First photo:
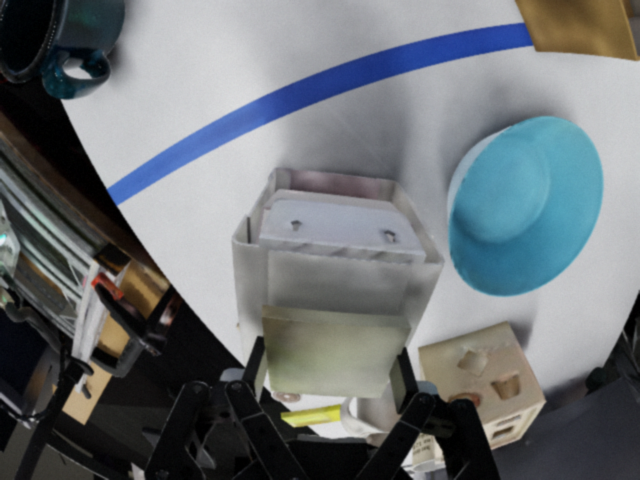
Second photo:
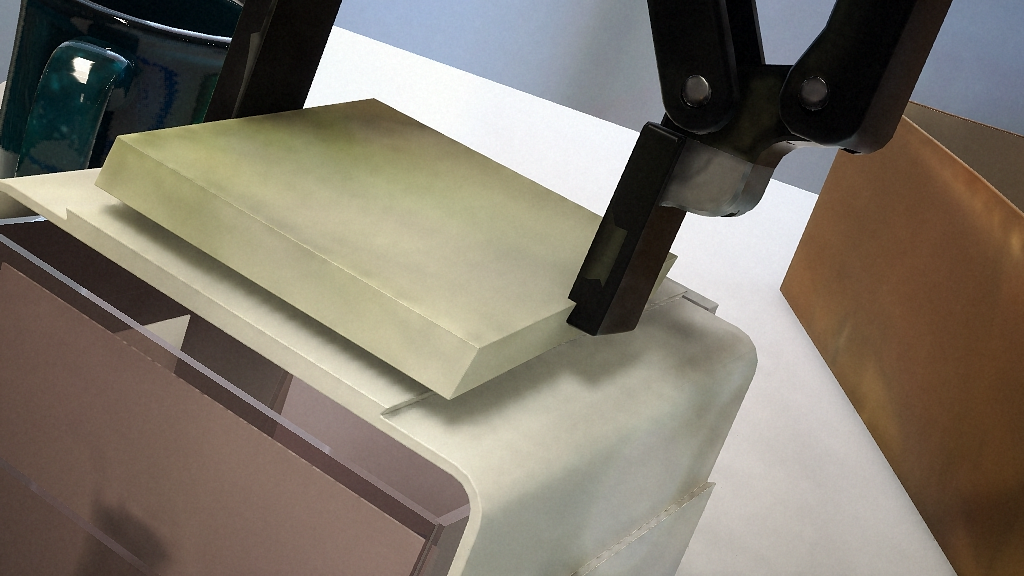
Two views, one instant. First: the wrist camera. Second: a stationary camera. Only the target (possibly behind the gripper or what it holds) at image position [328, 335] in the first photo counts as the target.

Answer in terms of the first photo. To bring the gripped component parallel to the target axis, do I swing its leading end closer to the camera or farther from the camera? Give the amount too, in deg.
1 degree farther
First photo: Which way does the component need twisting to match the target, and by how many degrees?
Clockwise, 2°
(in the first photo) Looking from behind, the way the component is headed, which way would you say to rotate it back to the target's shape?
Clockwise.
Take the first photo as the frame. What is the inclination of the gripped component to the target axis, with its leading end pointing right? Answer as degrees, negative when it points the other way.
0
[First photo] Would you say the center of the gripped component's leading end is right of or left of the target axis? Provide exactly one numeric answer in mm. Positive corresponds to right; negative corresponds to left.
0.9
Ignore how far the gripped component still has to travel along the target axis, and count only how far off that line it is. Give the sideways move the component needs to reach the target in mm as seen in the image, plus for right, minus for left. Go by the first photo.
-0.9 mm
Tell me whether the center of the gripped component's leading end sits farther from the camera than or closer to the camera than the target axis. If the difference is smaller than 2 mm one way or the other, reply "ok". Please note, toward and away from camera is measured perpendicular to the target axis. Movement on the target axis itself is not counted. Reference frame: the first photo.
farther
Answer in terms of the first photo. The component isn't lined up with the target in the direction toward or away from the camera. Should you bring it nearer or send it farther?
Nearer
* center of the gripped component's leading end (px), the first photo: [329, 354]
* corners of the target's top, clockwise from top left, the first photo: [267, 250], [414, 265], [366, 386], [269, 378]
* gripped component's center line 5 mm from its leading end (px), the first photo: [329, 361]
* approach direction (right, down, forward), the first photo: [0.03, -0.52, 0.85]
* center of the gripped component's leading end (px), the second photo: [393, 245]
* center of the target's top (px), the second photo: [414, 251]
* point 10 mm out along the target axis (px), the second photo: [430, 205]
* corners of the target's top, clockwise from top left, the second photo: [62, 204], [431, 150], [690, 289], [388, 409]
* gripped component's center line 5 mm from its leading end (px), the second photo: [400, 221]
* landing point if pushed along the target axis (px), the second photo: [386, 267]
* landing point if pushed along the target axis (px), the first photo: [329, 348]
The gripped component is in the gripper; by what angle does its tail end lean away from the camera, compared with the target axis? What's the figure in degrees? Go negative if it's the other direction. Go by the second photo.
-1
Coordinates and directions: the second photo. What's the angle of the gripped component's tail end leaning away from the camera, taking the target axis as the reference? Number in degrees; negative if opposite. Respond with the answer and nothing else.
-1
